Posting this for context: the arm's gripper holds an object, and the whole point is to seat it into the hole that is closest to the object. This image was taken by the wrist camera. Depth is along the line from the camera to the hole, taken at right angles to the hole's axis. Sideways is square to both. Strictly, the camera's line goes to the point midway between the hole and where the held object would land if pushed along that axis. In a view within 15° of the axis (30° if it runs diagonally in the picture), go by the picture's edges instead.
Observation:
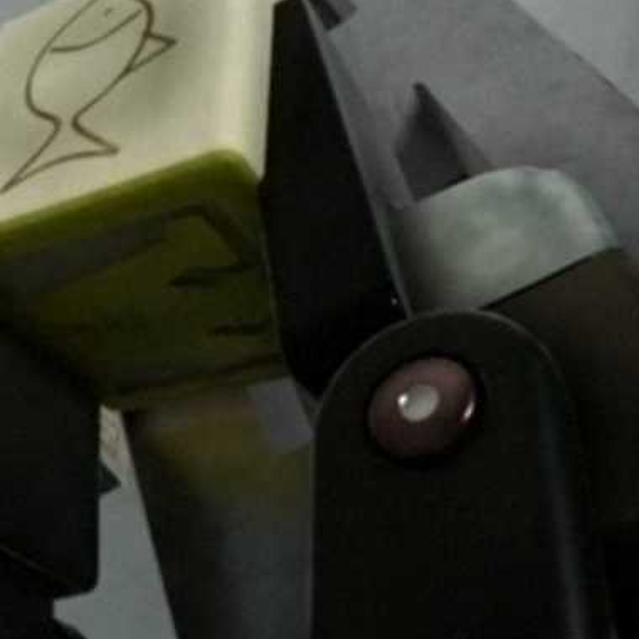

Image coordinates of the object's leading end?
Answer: [249, 264]
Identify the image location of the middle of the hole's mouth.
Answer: [359, 251]
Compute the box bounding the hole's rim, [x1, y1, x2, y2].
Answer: [189, 80, 579, 460]
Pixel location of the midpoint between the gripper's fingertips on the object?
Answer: [159, 165]
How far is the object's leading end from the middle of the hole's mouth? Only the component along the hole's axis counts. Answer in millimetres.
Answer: 2.0 mm
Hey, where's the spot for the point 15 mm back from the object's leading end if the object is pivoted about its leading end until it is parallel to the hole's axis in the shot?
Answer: [174, 180]
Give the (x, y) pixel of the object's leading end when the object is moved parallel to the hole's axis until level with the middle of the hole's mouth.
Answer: [258, 273]
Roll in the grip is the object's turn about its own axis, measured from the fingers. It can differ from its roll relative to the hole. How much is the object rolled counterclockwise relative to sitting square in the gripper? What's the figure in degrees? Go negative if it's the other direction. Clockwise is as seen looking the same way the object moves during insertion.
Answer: -11
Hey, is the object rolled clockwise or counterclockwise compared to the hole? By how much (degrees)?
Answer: 21° clockwise
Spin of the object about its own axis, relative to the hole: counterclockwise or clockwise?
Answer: Clockwise
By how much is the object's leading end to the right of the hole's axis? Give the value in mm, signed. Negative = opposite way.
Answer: -9.5
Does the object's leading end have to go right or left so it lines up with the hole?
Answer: Right
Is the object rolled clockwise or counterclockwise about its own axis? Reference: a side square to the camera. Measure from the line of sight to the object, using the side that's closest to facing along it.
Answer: Clockwise
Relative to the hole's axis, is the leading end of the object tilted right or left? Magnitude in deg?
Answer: 1° left
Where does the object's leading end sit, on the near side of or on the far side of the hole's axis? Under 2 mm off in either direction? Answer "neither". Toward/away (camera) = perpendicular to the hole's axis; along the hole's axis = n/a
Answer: Far side
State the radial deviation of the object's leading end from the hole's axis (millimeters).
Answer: 11.5
